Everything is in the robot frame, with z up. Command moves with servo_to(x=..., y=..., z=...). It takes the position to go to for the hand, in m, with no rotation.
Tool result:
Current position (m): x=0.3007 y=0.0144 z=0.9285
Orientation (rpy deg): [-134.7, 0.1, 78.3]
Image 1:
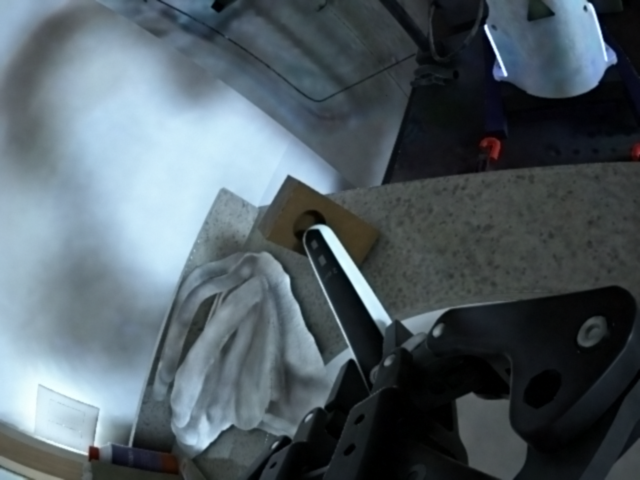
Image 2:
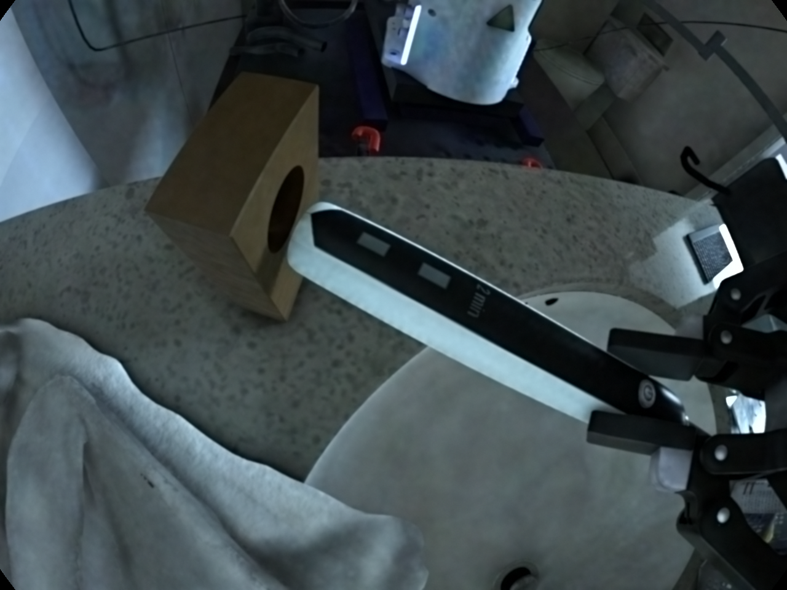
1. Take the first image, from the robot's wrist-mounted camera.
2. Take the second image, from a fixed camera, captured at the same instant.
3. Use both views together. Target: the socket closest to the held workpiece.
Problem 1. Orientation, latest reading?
[-134.7, 0.1, 78.3]
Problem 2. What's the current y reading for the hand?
0.0144
